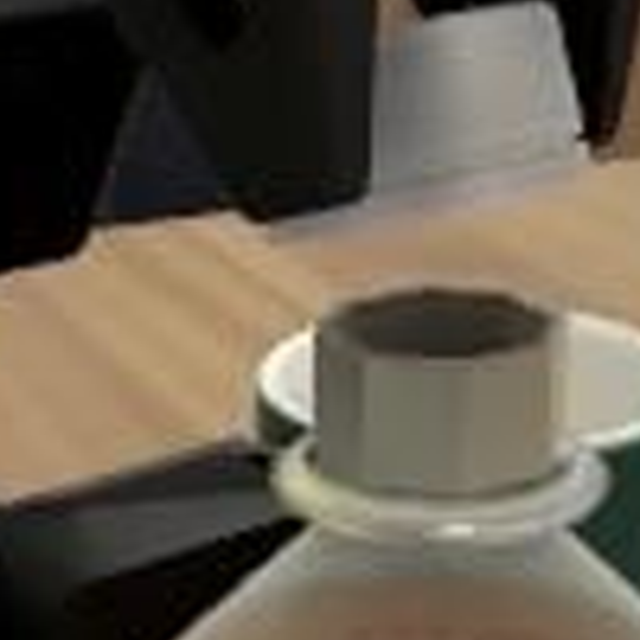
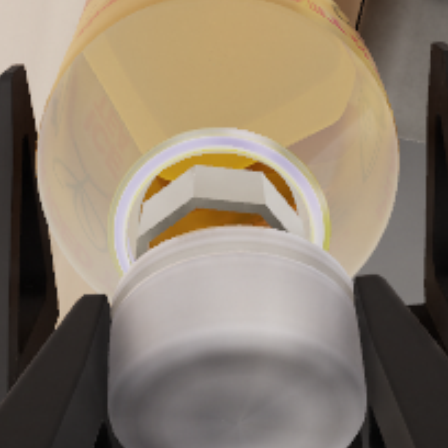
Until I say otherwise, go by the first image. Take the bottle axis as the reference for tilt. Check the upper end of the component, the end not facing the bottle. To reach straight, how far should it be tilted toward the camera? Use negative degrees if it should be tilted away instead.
13°
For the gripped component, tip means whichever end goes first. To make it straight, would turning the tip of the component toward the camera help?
No
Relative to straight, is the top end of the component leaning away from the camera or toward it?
It leans 13 degrees away from the camera.
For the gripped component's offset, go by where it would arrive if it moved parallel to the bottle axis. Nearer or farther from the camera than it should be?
nearer
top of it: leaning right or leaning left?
left
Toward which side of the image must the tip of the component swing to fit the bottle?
Left
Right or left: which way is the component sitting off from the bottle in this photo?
left
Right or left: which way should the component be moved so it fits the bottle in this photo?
right
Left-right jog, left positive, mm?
-1.4 mm
